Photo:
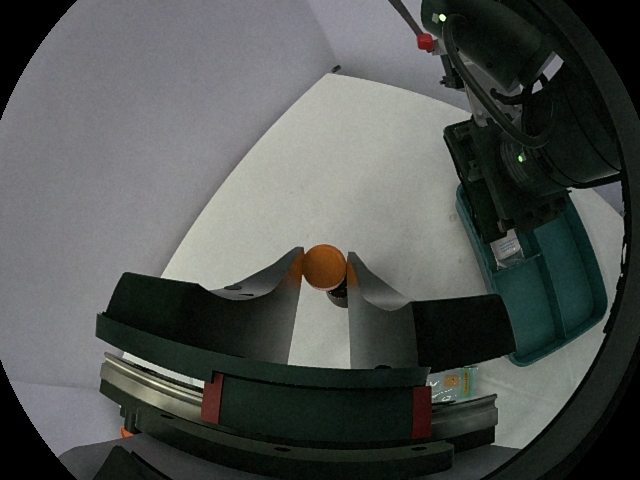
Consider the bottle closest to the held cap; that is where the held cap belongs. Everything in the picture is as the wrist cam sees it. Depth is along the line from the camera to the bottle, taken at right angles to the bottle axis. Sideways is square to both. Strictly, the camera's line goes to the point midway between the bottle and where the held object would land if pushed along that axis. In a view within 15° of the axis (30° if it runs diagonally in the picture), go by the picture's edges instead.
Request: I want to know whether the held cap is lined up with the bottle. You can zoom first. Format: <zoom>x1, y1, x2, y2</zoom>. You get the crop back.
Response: <zoom>280, 230, 380, 330</zoom>
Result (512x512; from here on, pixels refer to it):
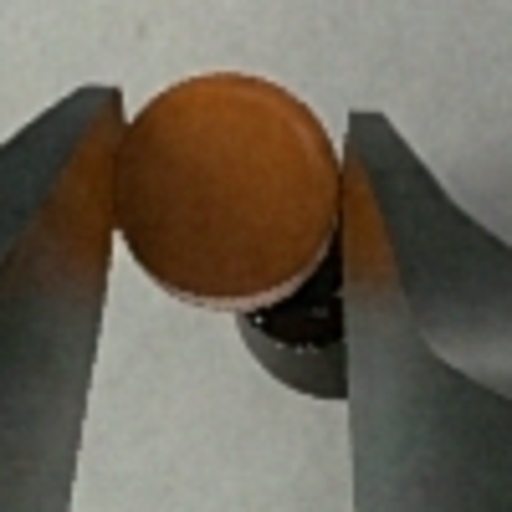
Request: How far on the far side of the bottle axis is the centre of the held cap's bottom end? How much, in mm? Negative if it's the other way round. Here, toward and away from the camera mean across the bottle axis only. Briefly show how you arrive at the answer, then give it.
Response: Leading end at (228, 203), bottle at (280, 247)
Gap along the axis ≈ 29.0 mm
Pushed straight on, it lands at (297, 240)
Its miss has a component of 11.8 px towards the camera
Scale that way ≈ 5.96 px/mm
Offset = 11.8 / 5.96 = 2.0 mm
So: -2.0
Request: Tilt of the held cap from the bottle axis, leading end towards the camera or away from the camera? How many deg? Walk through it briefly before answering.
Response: Leading end at (228, 203)
10 mm back along its center line: (226, 191)
If it were straight, that would be at (199, 187)
The difference has a component of 23.3 px towards the camera
At about 7.14 px/mm, that's 23.3 / 7.14 = 3.3 mm
Its rear end leans asin(3.3 / 10) = 19° that way, so its leading end points away from the camera
So: 19 deg away
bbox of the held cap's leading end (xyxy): [120, 98, 337, 311]
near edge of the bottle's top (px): (345, 280)
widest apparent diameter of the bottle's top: 153 px
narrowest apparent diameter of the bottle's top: 141 px
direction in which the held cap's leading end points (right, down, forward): [0.05, 0.27, 0.96]
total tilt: 20 deg
